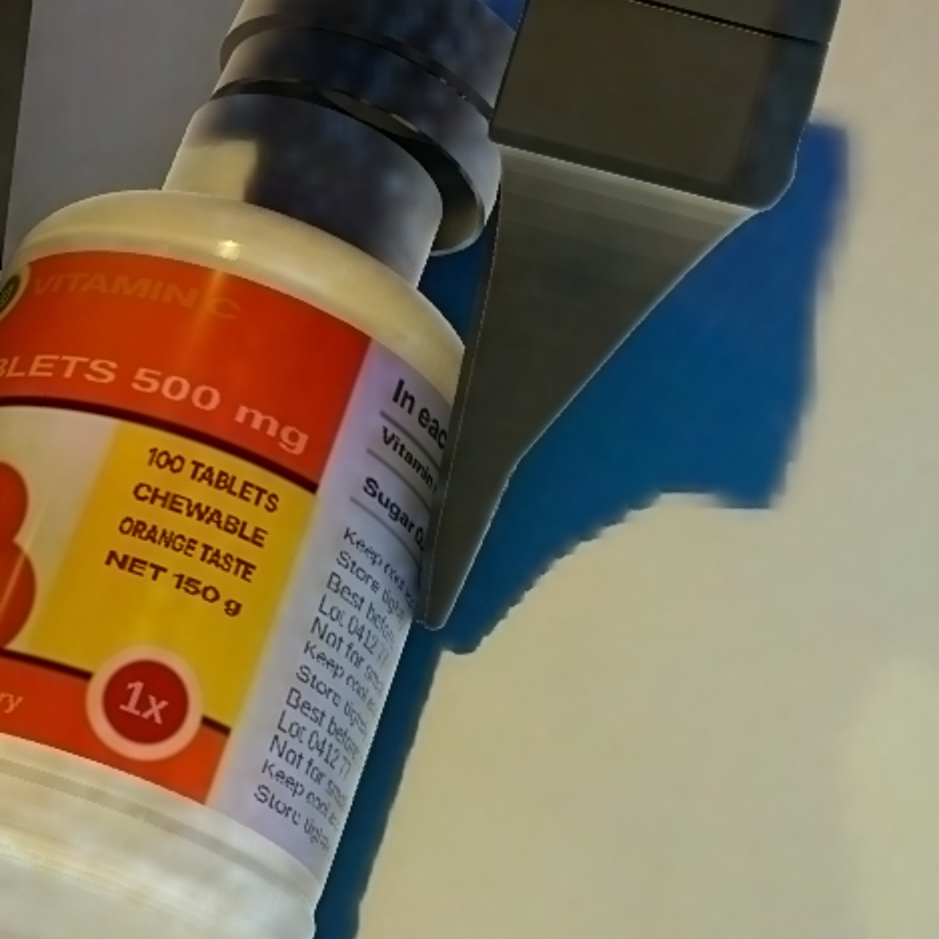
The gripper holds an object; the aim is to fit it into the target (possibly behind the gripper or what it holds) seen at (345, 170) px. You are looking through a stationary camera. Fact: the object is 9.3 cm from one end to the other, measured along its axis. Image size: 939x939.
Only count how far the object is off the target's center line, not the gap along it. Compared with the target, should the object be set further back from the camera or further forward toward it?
Further back
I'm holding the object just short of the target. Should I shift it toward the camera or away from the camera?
I should shift it away from the camera.
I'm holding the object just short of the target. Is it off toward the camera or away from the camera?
It's off toward the camera.
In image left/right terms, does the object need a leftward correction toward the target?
No
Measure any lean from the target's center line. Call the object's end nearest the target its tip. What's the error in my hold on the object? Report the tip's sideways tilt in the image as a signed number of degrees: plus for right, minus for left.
-3.6°
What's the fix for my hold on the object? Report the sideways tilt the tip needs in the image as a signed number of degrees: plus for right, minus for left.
3.6°
